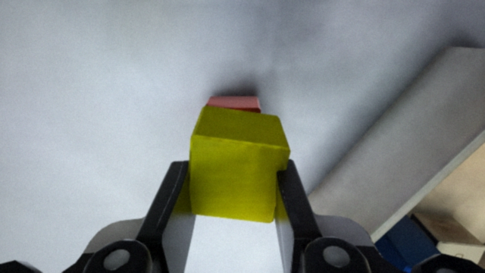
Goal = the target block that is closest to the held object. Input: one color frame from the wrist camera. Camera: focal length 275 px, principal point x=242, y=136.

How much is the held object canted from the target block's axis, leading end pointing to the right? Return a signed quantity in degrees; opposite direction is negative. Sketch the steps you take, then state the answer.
Leading end at x=236, y=144
20 mm back along its center line: x=235, y=170
If it were straight, that would be at x=235, y=166
The difference has a component of 0.8 px to the right
At about 2.92 px/mm, that's 0.8 / 2.92 = 0.3 mm
Its tail end leans asin(0.3 / 20) = 1° that way, so its leading end points to the left
Final answer: -1
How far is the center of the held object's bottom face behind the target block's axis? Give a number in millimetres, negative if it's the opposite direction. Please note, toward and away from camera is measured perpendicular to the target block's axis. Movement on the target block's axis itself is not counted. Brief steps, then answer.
Leading end at x=236, y=144, target block at x=231, y=135
Gap along the axis ≈ 29.1 mm
Pushed straight on, it lands at x=238, y=122
Its miss has a component of 13.8 px toward the viewer
Scale that way ≈ 1.84 px/mm
Offset = 13.8 / 1.84 = 7.5 mm
Final answer: -7.5
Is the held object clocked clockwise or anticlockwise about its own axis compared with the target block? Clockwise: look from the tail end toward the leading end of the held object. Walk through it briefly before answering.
Across its leading end, its midline runs from x=199, y=139 to x=272, y=149
Matched to the target block, that would run from x=199, y=144 to x=273, y=144
So it's rolled about 9° clockwise
Final answer: Clockwise
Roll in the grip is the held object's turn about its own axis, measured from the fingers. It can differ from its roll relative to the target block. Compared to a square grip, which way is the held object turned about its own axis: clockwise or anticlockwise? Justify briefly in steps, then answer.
Across its leading end, its midline runs from x=199, y=139 to x=272, y=149
Square in the fingers, that would run from x=199, y=145 to x=273, y=143
So it's rolled about 10° clockwise
Final answer: Clockwise
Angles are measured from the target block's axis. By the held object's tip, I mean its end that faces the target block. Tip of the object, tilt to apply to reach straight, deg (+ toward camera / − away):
-5°
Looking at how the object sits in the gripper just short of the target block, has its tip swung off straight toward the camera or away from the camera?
Its tip has swung 5° toward the camera.
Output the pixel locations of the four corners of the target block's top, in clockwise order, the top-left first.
x=201, y=108, x=261, y=108, x=259, y=161, x=204, y=161
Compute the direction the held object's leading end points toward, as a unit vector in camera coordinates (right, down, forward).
[0.00, -0.43, 0.90]
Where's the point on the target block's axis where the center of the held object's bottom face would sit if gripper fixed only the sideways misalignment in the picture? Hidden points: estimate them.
x=229, y=160
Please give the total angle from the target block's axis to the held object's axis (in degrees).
5 degrees
